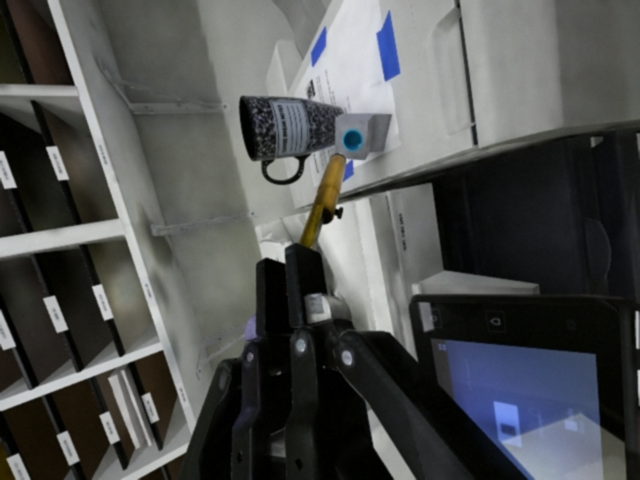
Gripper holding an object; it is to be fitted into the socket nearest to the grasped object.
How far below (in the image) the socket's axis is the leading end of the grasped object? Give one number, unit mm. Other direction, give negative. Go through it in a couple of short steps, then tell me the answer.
Leading end at (339, 154), socket at (352, 140)
Gap along the axis ≈ 26.8 mm
Pushed straight in, it lands at (346, 147)
Its miss has a component of 7.9 px down in the image
Scale that way ≈ 0.86 px/mm
Offset = 7.9 / 0.86 = 9.2 mm
Final answer: +9.2
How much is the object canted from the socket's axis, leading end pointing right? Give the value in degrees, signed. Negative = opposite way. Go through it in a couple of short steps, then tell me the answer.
Leading end at (339, 154)
50 mm back along its center line: (334, 173)
If it were straight, that would be at (325, 171)
The difference has a component of 8.9 px right
At about 0.97 px/mm, that's 8.9 / 0.97 = 9.2 mm
Its tail end leans asin(9.2 / 50) = 11° that way, so its leading end points left
Final answer: -11
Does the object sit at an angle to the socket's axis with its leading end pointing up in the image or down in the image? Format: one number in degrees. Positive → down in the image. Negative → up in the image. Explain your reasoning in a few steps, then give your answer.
Leading end at (339, 154)
50 mm back along its center line: (334, 173)
If it were straight, that would be at (325, 171)
The difference has a component of 1.0 px down in the image
At about 0.98 px/mm, that's 1.0 / 0.98 = 1.0 mm
Its tail end leans asin(1.0 / 50) = 1° that way, so its leading end points up in the image
Final answer: -1
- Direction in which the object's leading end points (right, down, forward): [0.18, -0.66, 0.73]
